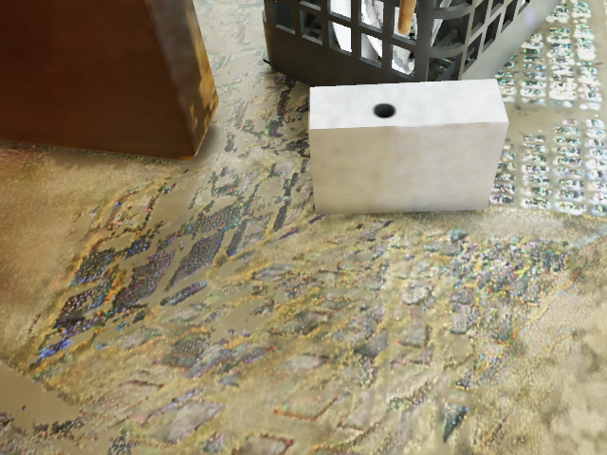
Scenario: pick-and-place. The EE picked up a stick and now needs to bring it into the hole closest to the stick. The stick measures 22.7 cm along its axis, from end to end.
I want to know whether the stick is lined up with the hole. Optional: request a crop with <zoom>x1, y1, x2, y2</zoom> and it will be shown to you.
<zoom>310, 10, 460, 160</zoom>
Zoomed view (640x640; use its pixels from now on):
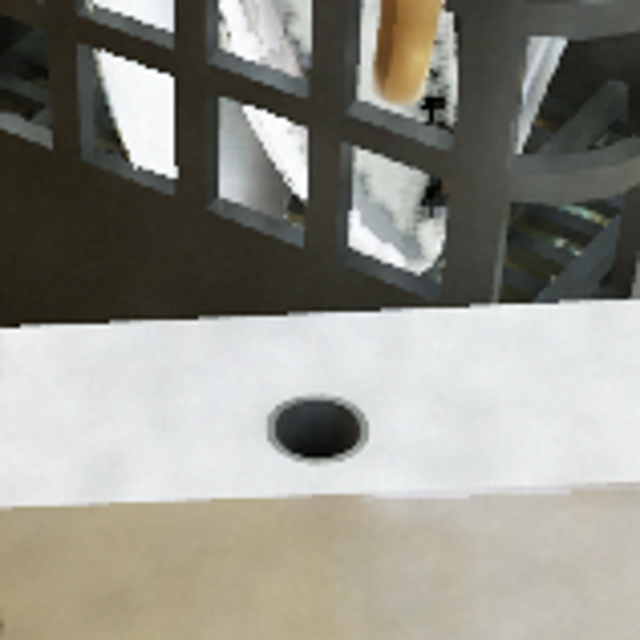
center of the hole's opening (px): [317, 429]
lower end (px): [397, 87]
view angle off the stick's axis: 53°
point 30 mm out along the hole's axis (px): [335, 43]
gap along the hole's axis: 28.2 mm
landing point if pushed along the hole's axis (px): [372, 446]

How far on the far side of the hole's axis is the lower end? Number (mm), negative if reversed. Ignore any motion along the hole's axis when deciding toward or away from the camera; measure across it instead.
-1.6

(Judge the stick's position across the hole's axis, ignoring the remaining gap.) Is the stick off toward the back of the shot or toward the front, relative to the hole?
Toward the front

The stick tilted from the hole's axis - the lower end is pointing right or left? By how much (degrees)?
left, 5°
